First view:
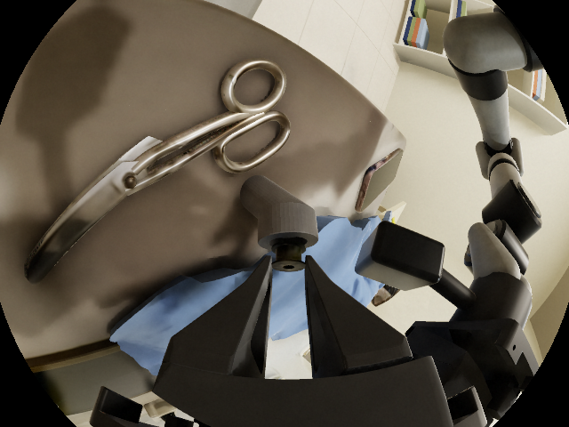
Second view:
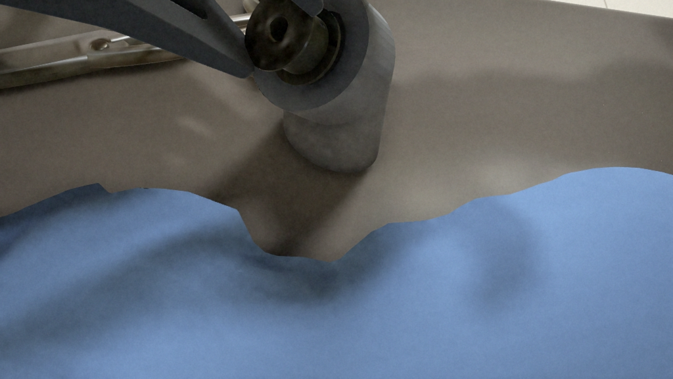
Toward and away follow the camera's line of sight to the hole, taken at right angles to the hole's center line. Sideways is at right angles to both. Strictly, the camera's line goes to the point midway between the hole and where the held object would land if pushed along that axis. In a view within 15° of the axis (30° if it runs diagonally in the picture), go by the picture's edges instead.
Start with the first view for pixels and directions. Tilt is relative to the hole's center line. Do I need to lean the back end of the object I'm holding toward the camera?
No.

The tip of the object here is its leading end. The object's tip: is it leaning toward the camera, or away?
away

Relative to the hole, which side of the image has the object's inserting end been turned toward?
Right

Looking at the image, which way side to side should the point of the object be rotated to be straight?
Left

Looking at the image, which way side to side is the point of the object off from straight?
Right

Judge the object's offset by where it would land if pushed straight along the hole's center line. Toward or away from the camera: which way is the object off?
Away from the camera

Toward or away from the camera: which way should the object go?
Toward the camera

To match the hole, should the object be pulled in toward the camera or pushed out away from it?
Pulled in
